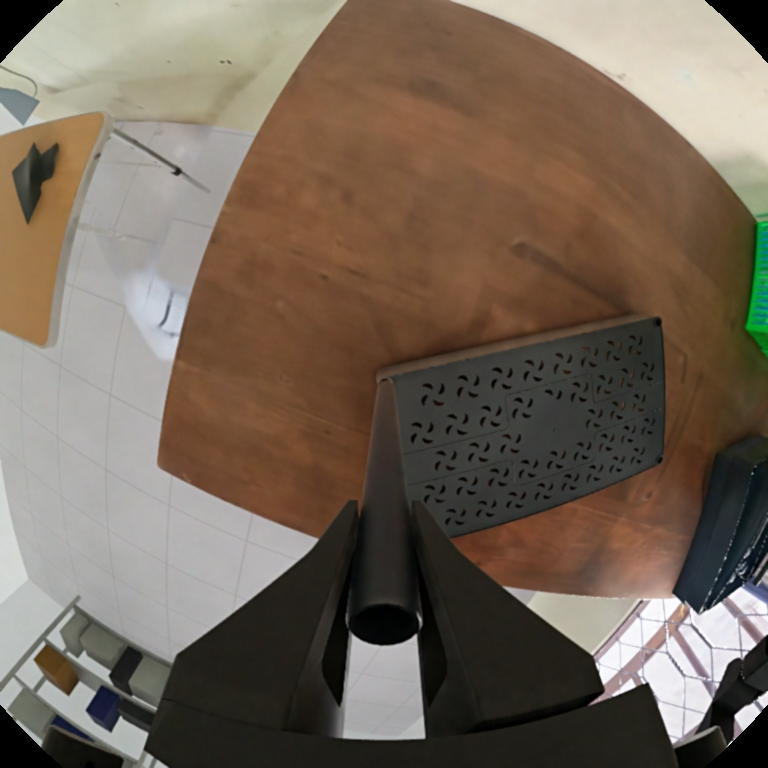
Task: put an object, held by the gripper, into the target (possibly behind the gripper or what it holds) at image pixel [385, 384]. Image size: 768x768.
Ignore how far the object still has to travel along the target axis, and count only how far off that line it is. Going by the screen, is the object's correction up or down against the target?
The correction is down on the screen.

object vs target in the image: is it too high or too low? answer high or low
high

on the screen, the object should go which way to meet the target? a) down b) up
a
